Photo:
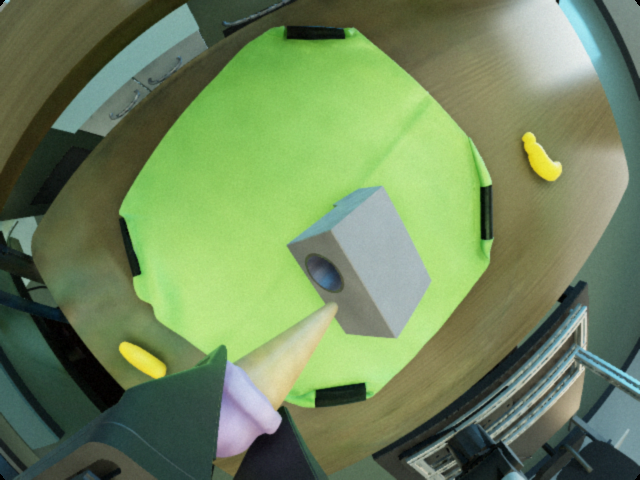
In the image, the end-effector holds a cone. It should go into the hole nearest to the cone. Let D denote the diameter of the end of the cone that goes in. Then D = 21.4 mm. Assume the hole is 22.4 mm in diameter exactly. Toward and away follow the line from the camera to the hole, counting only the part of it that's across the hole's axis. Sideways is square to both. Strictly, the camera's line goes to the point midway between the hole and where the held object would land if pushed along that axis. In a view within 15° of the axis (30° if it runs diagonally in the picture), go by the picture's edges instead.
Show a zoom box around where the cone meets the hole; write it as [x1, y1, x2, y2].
[160, 180, 420, 440]
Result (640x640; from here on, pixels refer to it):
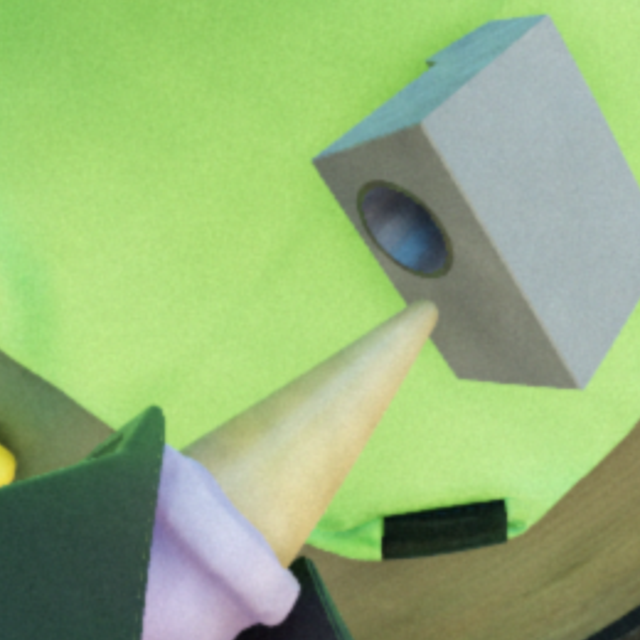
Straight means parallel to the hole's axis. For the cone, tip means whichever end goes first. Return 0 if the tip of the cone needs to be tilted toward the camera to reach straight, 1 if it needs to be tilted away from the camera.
1
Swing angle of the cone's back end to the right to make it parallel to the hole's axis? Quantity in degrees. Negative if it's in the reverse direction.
0
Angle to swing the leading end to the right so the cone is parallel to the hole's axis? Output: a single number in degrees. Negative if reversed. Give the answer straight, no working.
0
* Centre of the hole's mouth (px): x=403, y=231
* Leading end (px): x=432, y=304
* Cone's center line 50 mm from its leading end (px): x=253, y=486
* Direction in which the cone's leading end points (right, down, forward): [0.65, -0.57, 0.51]
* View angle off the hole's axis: 58°
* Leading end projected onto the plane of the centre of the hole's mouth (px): x=458, y=275
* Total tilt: 6°
